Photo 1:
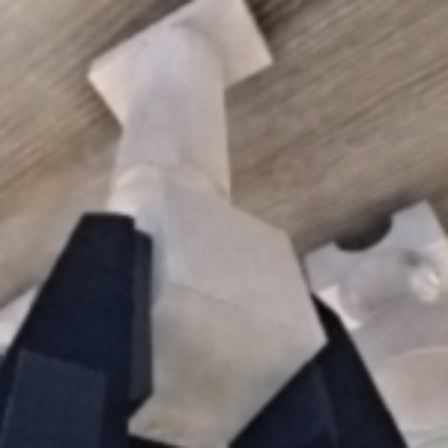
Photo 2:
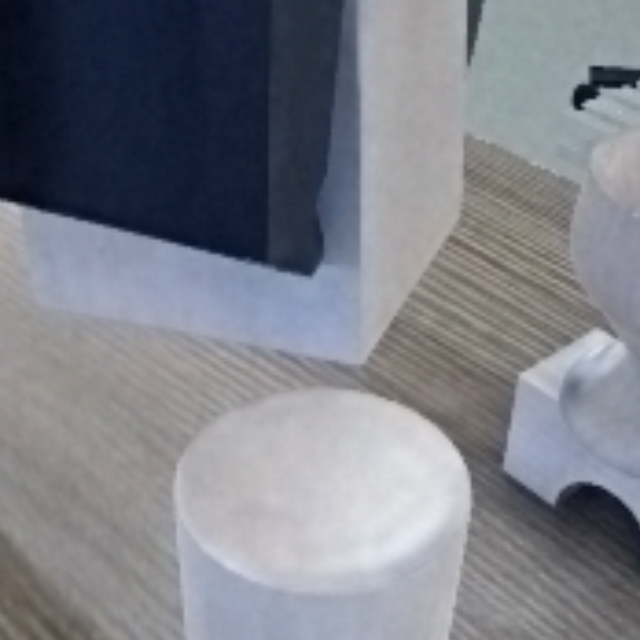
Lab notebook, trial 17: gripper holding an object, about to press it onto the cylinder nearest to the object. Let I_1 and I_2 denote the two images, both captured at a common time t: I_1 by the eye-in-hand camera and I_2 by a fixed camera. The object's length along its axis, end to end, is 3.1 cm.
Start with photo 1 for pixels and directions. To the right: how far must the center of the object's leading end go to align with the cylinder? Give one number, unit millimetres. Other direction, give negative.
-5
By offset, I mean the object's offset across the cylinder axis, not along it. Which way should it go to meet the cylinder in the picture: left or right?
Left
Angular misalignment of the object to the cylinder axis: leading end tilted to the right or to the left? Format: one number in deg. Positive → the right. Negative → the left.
-5
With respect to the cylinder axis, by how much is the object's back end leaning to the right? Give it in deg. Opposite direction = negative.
+5
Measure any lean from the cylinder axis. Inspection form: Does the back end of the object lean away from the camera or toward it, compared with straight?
The back end leans 2° toward the camera.
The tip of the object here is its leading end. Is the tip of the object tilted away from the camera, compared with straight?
Yes
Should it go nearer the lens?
No
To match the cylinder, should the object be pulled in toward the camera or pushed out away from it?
Pushed out
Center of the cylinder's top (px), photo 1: [169, 215]
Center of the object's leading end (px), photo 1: [188, 258]
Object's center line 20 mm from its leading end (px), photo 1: [197, 326]
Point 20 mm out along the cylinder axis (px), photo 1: [164, 269]
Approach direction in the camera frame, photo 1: [-0.01, -0.64, 0.77]
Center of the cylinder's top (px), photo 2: [323, 477]
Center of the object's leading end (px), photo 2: [260, 257]
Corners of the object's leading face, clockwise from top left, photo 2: [33, 308], [186, 177], [464, 217], [361, 369]
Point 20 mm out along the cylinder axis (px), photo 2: [329, 311]
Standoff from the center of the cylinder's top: 23 mm
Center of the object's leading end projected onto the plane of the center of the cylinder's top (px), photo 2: [262, 448]
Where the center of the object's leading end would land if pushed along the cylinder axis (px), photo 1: [190, 196]
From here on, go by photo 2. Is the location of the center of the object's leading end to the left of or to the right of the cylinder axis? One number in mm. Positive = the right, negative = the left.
-6
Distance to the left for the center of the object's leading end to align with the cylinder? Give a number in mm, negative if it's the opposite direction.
-6
